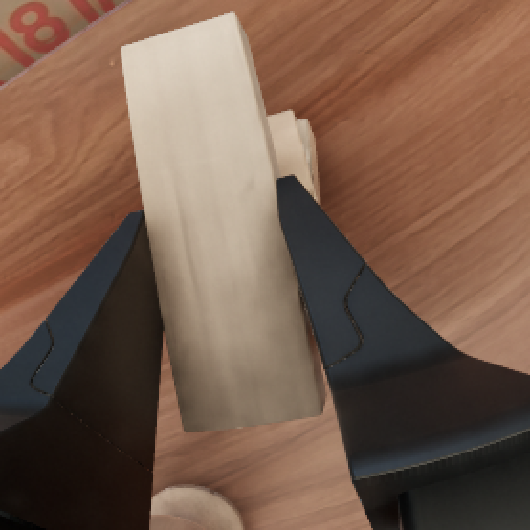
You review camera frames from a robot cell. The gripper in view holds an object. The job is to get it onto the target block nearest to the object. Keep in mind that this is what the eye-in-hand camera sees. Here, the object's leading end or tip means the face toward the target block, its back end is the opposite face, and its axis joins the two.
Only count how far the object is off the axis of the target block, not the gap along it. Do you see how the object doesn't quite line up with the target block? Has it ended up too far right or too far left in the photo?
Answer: It's ended up too far left.

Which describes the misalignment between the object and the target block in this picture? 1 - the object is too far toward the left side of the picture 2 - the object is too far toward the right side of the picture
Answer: 1

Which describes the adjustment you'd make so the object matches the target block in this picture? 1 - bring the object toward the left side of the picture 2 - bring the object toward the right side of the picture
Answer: 2

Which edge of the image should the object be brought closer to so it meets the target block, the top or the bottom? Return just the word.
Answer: top
